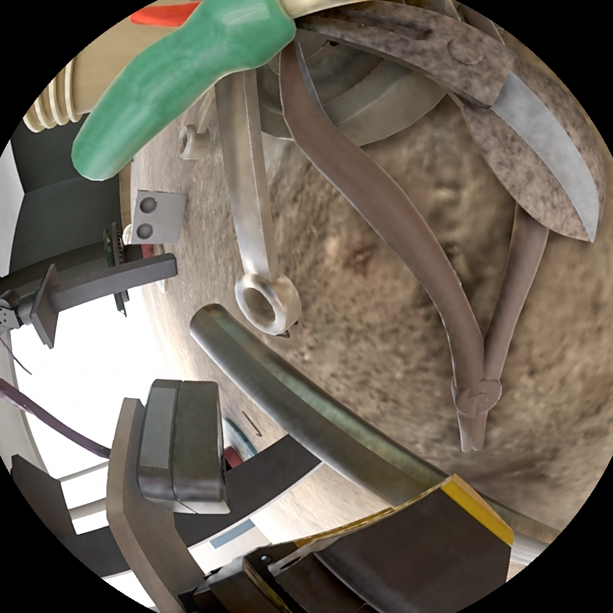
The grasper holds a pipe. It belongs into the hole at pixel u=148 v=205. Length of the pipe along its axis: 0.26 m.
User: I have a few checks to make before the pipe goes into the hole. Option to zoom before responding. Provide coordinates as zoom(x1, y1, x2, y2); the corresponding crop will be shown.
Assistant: zoom(110, 130, 430, 450)
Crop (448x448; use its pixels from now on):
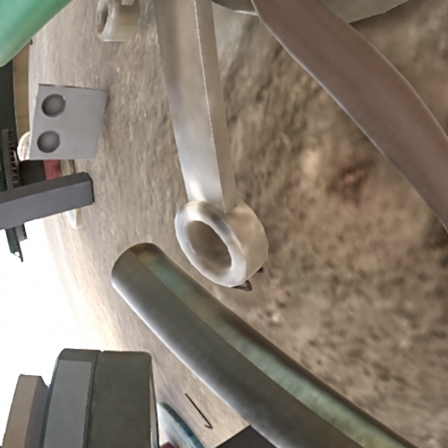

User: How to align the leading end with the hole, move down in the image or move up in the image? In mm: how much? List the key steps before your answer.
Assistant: Leading end at (136, 266), hole at (53, 105)
Gap along the axis ≈ 266.3 mm
Pushed straight in, it lands at (51, 120)
Its miss has a component of 12.6 px down in the image
Scale that way ≈ 0.87 px/mm
Offset = 12.6 / 0.87 = 14.5 mm
Final answer: 14.5 mm up

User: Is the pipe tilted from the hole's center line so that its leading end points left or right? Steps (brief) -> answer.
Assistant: Leading end at (136, 266)
50 mm back along its center line: (212, 340)
If it were straight, that would be at (196, 349)
The difference has a component of 19.0 px right
At about 2.78 px/mm, that's 19.0 / 2.78 = 6.8 mm
Its rear end leans asin(6.8 / 50) = 8° that way, so its leading end points left
Final answer: Left
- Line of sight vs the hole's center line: 13°
